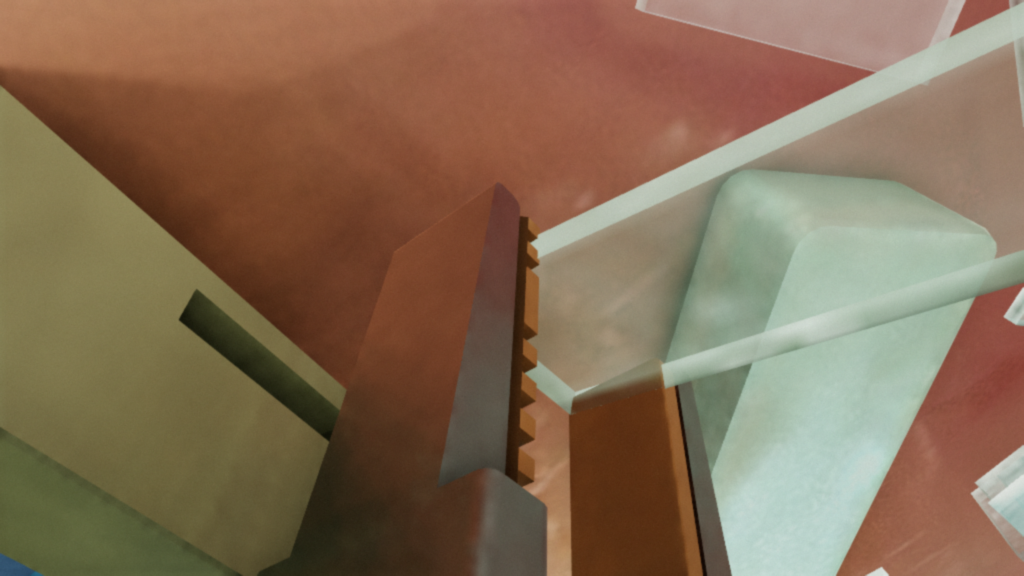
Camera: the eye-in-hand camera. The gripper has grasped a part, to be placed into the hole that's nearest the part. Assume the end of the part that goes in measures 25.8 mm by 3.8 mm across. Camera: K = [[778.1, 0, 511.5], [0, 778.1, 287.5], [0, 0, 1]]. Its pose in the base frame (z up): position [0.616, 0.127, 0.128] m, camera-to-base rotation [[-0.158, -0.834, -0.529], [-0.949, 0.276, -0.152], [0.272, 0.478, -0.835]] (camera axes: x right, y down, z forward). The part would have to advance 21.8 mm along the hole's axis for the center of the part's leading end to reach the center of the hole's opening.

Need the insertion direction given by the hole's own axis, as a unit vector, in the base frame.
[-0.38, 0.82, -0.43]

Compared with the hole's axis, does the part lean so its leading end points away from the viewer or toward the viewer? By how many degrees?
Away, 10 degrees

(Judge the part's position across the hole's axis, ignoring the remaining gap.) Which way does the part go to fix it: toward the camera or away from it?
Toward the camera, 16.4 mm.

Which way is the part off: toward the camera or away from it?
Away from the camera, 16.4 mm.

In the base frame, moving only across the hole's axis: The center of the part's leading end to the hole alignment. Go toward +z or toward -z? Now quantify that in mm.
+z, 7.2 mm

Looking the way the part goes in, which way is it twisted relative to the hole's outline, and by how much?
Counterclockwise, 2°

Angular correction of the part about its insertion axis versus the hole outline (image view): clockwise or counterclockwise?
clockwise

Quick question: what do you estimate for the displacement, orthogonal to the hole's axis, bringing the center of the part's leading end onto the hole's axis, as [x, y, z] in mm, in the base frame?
[13.2, 9.8, 7.2]

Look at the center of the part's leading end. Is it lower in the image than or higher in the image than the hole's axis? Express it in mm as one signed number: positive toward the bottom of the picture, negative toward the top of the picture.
7.3

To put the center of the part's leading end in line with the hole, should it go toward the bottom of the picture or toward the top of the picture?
Up

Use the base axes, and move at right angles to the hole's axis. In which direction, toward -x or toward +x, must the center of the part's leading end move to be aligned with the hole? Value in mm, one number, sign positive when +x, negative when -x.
13.2

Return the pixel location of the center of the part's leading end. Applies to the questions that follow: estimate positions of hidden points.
[510, 352]

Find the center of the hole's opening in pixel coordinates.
[274, 376]

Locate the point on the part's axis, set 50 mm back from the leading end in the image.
[940, 187]

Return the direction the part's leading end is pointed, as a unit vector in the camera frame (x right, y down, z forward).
[-0.75, 0.33, 0.58]

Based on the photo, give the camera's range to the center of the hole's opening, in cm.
9.6 cm

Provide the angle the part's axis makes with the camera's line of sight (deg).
53 degrees

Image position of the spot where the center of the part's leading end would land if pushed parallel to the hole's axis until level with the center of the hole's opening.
[376, 399]
